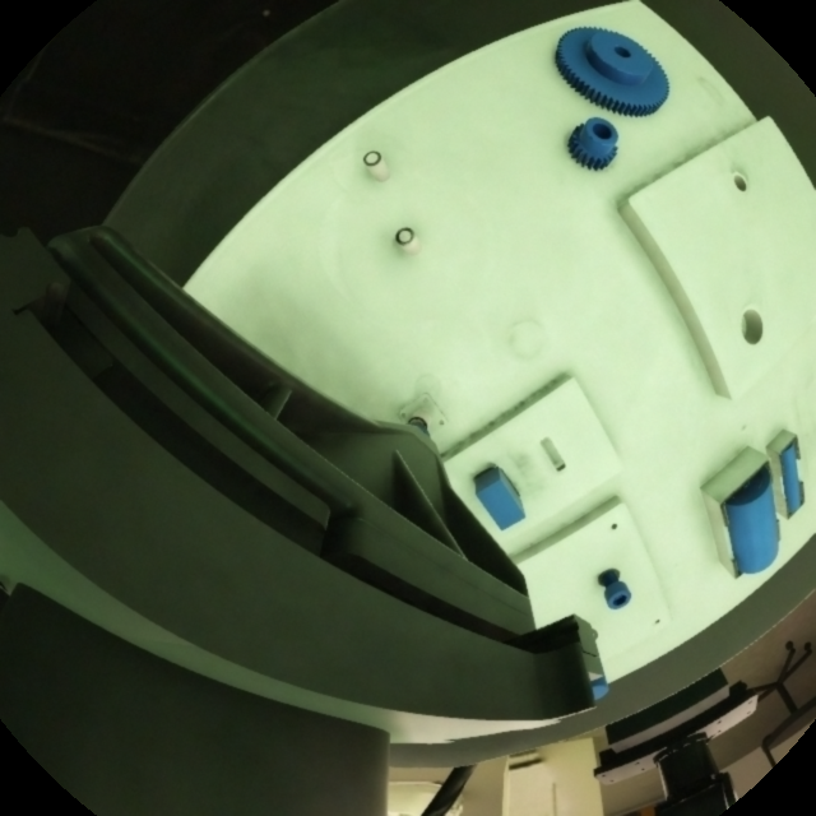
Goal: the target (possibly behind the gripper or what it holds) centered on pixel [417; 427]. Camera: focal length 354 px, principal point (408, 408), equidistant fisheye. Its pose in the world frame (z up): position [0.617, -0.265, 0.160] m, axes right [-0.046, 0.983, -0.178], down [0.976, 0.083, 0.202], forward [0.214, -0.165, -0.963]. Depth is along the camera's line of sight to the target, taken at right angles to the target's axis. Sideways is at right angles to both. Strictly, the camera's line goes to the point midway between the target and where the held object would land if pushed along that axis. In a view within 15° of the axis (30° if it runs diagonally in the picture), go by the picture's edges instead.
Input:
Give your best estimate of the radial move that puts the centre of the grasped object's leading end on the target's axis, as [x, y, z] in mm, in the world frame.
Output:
[-4.2, 0.8, 0.0]
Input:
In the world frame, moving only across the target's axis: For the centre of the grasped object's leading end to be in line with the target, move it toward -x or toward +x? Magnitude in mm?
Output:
-x, 4.2 mm
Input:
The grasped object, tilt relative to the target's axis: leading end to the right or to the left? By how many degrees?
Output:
Unclear from this view: somewhere between 13 deg left and 16 deg right. I'd look again from closer, or from another side.
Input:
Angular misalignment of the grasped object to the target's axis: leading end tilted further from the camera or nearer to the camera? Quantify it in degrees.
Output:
Hard to tell from this view: somewhere between 17 deg nearer and 11 deg further. A closer look or another angle would help.
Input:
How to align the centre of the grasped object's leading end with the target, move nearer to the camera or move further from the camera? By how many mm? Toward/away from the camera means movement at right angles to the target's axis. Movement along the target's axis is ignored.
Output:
Nearer, 4.2 mm
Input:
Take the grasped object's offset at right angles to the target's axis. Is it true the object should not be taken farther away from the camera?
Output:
Yes
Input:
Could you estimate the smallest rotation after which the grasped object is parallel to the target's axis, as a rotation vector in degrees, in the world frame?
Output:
[-4, -5, 0]
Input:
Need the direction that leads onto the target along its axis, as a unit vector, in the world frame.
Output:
[0.00, 0.00, -1.00]
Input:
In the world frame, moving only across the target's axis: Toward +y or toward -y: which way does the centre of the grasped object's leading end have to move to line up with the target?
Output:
+y
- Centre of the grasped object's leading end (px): (413, 438)
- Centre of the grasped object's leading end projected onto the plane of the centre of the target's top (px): (414, 437)
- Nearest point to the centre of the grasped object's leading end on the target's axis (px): (416, 429)
